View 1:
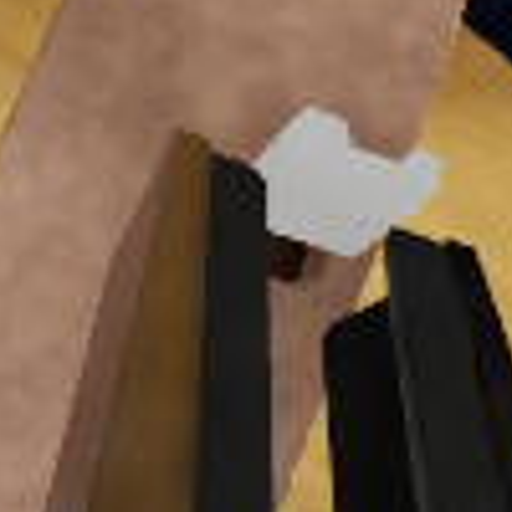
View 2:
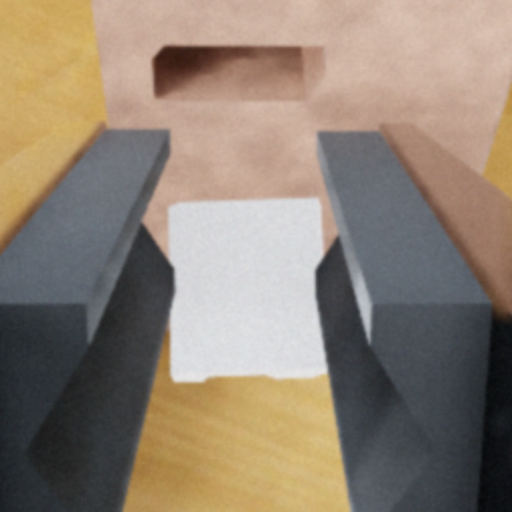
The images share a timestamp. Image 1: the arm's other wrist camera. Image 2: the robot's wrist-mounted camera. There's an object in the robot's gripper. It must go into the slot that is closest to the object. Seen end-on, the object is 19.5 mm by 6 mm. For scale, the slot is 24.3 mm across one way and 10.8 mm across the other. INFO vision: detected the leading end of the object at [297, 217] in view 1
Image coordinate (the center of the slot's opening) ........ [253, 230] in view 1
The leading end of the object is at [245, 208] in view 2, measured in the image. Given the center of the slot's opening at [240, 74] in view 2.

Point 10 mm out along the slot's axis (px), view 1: [270, 225]
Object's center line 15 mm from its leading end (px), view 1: [342, 174]
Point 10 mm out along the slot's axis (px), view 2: [243, 129]
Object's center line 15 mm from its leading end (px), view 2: [248, 320]
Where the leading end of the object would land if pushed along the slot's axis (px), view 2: [238, 75]
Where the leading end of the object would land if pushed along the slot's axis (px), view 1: [255, 229]
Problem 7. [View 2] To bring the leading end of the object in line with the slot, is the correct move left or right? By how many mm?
0 mm
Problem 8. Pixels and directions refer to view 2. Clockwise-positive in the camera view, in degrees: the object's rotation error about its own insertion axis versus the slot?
-4.1°
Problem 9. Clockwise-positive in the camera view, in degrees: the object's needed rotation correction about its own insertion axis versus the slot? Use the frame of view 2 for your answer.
4.1°
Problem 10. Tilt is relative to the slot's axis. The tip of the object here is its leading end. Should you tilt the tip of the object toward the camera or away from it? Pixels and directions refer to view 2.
away
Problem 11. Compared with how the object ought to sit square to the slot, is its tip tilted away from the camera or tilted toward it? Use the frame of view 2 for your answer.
Toward it
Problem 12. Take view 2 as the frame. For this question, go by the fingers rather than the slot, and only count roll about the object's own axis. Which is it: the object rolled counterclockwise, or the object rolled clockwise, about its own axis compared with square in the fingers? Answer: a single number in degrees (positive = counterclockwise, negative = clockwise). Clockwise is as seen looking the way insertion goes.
1.8
